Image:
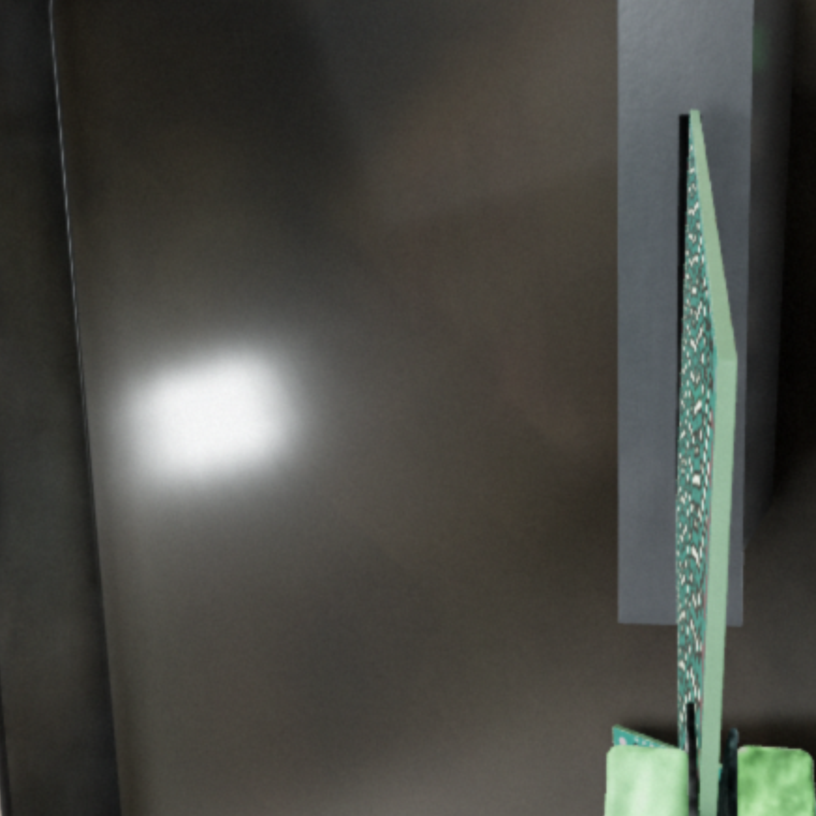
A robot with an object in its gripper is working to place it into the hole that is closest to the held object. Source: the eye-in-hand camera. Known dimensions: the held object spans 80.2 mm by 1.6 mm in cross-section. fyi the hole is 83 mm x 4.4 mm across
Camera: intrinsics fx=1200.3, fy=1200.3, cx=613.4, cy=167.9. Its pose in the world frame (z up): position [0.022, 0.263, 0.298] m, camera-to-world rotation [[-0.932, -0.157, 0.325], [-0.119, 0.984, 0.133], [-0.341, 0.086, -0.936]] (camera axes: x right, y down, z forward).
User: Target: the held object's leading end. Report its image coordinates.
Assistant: (686, 323)

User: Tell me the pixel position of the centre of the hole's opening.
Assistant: (688, 324)

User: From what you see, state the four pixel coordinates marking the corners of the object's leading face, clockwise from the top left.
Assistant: (690, 109), (699, 110), (684, 520), (675, 520)

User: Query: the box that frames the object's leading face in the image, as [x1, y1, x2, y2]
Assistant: [675, 109, 699, 520]

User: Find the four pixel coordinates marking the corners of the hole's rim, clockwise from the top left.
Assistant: (678, 114), (702, 114), (697, 521), (675, 520)

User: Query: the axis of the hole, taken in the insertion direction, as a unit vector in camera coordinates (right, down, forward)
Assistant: [0.05, -0.20, 0.98]

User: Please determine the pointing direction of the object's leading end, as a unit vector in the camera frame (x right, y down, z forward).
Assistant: [0.04, -0.22, 0.98]

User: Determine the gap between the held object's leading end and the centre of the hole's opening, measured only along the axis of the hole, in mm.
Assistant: 11.7

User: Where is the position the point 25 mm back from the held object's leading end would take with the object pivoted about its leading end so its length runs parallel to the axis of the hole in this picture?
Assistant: (688, 372)

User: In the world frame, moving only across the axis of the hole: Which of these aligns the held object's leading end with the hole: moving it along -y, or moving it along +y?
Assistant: +y

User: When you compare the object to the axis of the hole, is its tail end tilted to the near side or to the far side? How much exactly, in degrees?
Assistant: 1 deg to the far side

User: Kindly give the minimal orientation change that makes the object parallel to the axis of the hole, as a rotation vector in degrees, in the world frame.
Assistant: [1, 0, 0]

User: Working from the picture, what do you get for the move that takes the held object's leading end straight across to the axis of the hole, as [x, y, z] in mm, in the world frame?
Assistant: [-0.8, 4.2, -0.6]

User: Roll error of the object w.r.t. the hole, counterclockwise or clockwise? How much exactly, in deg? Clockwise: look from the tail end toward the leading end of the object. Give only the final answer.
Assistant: 1 deg clockwise

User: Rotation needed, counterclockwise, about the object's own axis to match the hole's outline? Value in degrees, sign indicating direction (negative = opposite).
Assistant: 1

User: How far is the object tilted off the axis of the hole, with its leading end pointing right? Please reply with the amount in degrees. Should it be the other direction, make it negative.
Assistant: 0

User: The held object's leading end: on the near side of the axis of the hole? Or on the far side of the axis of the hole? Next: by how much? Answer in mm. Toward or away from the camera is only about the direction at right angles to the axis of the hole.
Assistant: 4.3 mm to the near side

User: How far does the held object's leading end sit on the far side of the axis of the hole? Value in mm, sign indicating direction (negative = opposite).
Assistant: -4.3
